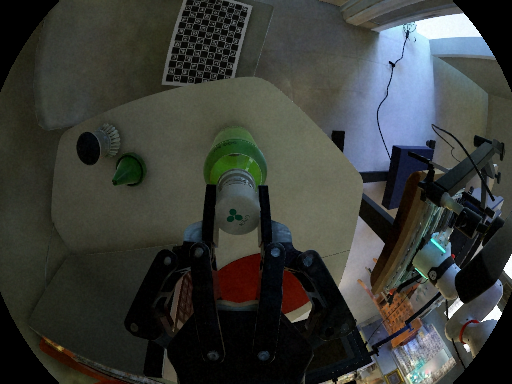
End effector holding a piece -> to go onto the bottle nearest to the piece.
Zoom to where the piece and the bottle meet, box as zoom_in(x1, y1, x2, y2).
zoom_in(190, 150, 290, 250)
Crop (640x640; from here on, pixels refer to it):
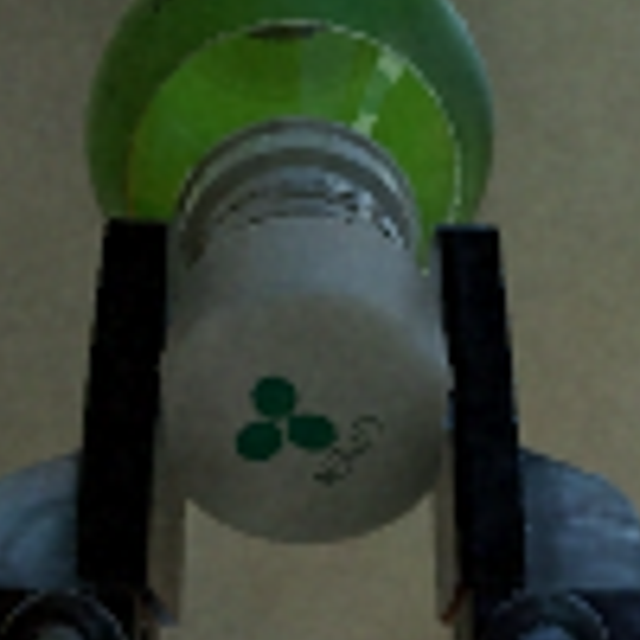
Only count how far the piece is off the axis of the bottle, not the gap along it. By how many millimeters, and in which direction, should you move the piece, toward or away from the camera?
2.2 mm away from the camera
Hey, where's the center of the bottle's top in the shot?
(300, 306)
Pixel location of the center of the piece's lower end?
(307, 340)
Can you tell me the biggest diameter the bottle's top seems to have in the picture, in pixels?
213 px
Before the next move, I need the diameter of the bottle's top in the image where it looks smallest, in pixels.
186 px
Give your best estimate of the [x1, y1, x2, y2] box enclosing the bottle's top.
[195, 209, 405, 396]
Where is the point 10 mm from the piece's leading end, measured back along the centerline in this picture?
(305, 389)
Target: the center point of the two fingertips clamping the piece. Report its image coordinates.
(307, 261)
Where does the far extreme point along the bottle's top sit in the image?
(307, 397)
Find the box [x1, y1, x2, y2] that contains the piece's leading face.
[168, 210, 447, 456]
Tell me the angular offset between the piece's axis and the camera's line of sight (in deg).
29 deg
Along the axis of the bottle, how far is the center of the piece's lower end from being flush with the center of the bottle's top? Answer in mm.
12.1 mm
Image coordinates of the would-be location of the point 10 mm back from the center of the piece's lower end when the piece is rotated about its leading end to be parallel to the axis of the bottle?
(311, 389)
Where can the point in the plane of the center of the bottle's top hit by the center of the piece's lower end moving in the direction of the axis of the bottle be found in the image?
(303, 289)
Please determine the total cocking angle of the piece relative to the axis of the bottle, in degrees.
3 deg
